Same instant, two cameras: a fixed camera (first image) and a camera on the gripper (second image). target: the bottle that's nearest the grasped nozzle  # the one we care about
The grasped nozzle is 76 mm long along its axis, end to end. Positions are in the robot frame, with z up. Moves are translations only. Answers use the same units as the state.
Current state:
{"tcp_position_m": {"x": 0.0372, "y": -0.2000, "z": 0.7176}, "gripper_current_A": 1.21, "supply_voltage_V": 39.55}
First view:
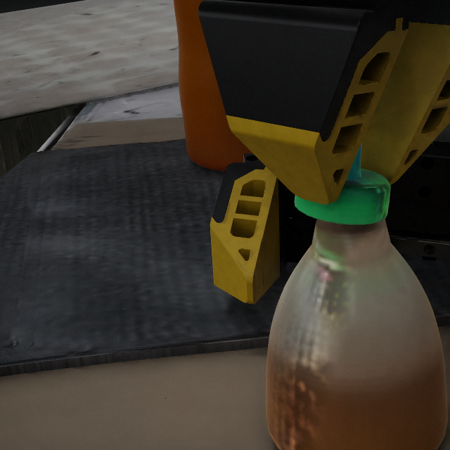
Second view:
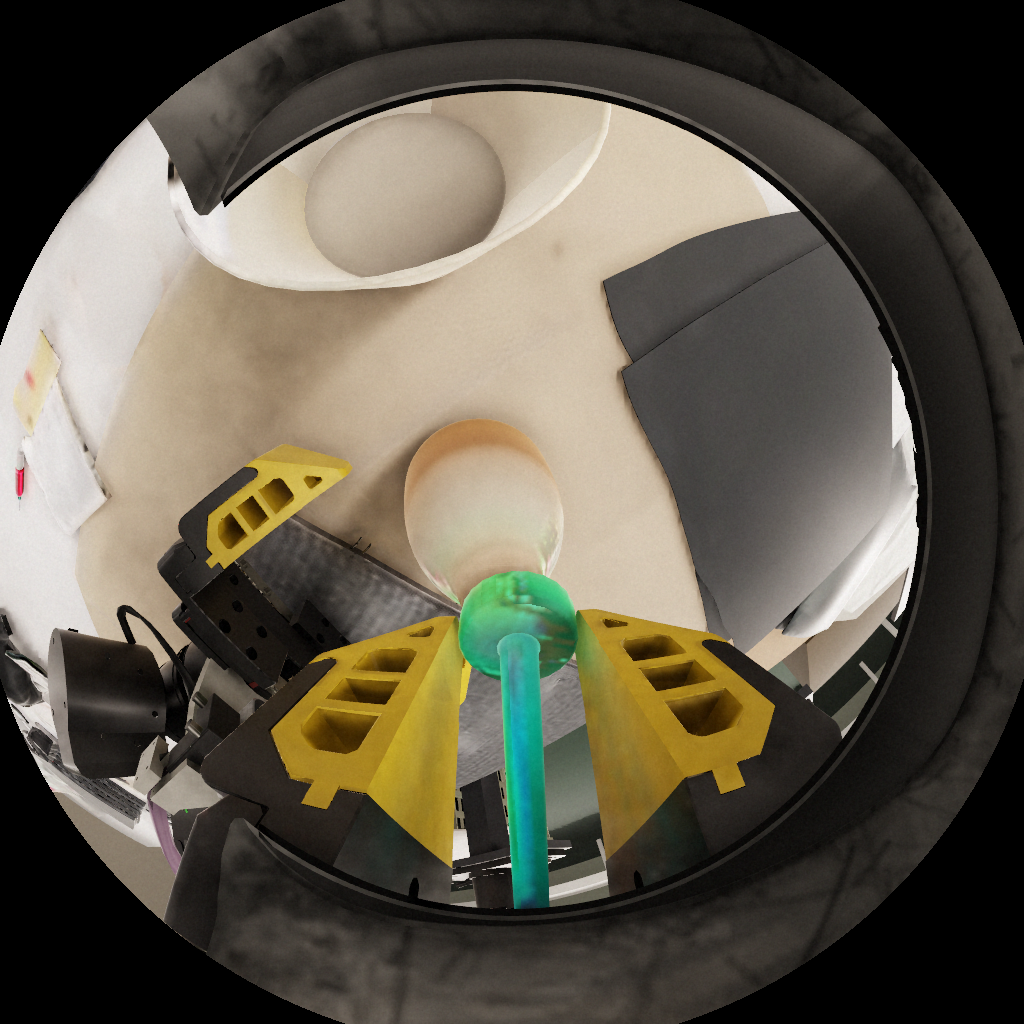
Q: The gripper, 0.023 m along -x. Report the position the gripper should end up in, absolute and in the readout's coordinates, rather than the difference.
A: {"x": 0.0142, "y": -0.2000, "z": 0.7176}
